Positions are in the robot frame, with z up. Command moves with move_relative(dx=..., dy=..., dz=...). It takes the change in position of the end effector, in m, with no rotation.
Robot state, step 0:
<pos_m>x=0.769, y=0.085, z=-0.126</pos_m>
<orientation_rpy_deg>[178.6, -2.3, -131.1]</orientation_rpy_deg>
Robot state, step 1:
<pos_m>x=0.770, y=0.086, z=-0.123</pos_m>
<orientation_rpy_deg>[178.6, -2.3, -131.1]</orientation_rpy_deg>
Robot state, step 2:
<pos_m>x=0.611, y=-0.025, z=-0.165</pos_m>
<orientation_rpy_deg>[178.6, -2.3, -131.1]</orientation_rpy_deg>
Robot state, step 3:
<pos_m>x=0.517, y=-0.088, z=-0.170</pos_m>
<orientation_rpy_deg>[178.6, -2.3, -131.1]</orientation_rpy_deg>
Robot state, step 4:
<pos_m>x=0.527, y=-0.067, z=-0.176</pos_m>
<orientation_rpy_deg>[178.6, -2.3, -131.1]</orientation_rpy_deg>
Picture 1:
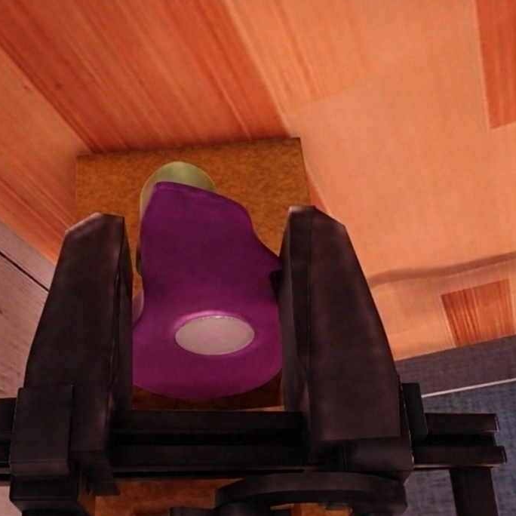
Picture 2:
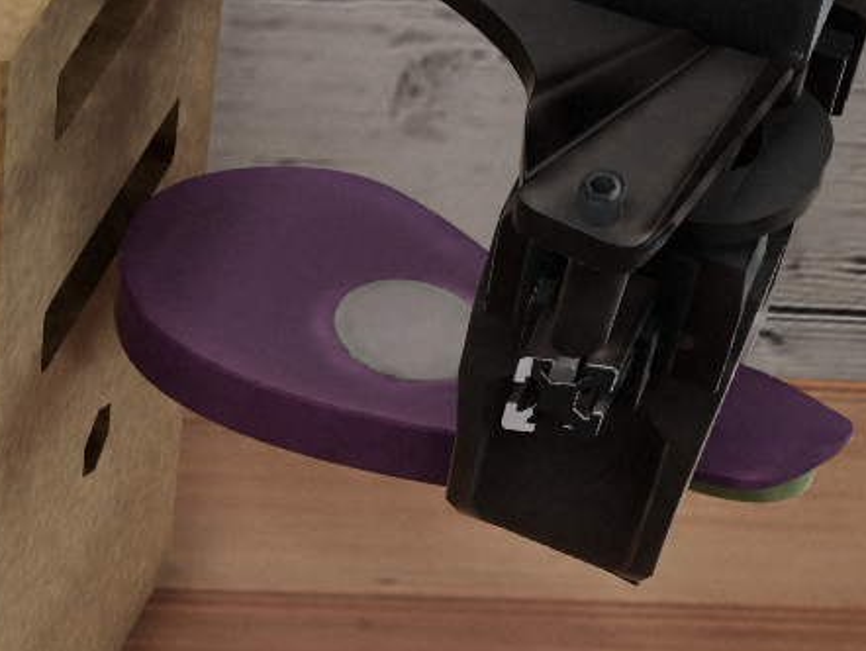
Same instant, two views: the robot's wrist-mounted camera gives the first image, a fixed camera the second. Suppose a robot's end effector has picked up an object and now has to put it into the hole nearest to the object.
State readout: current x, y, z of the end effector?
x=0.527, y=-0.067, z=-0.176
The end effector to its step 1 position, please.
move_relative(dx=0.243, dy=0.153, dz=0.053)
